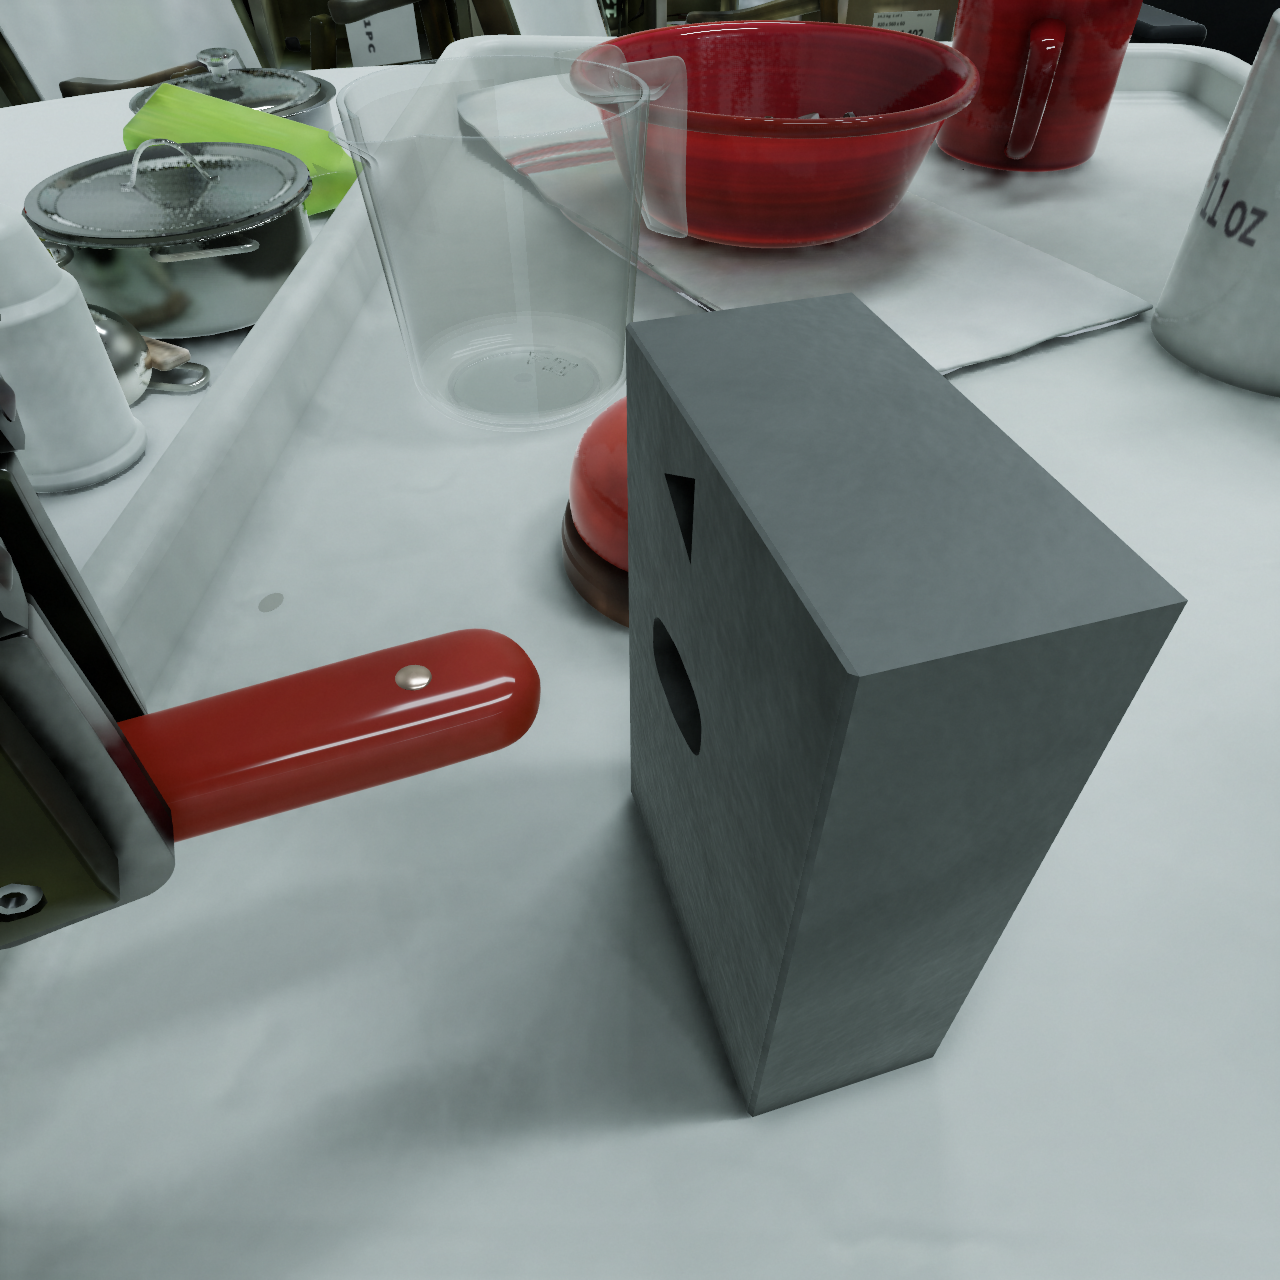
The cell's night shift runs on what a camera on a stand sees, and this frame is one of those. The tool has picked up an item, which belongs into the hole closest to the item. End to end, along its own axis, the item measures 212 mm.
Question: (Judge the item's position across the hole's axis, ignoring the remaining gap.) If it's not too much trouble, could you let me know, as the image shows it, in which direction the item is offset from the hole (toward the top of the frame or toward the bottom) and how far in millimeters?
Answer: Toward the top of the frame, 5.8 mm
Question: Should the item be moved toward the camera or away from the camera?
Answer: toward the camera
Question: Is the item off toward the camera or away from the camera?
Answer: away from the camera
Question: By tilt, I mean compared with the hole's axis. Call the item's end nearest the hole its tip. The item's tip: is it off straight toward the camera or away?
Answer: Away, by 11.2°.
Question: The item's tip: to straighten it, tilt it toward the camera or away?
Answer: Toward, by 11.2°.
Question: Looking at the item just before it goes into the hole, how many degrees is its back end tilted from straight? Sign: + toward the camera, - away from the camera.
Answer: +11.2°
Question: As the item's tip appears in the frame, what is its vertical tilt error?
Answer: Tip tilted up
